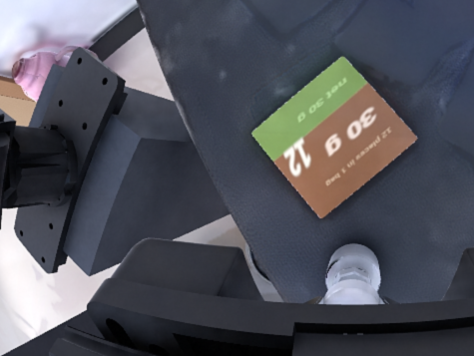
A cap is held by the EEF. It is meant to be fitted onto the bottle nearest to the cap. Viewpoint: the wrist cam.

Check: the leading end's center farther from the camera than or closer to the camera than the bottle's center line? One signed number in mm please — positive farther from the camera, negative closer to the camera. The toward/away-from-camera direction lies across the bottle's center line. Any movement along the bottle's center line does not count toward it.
-1.7

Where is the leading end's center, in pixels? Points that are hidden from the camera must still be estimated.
[352, 303]

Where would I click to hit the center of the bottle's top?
[352, 290]

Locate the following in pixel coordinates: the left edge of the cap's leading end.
[323, 302]

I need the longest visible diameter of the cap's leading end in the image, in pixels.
56 px

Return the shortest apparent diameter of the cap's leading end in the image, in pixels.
49 px

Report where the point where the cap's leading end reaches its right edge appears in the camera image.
[380, 304]

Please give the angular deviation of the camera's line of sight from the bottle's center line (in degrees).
22.6°

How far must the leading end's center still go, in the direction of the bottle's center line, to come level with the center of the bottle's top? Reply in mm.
21.4 mm

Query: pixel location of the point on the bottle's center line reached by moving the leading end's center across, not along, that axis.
[351, 306]

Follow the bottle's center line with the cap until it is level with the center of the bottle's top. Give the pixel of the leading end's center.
[352, 287]
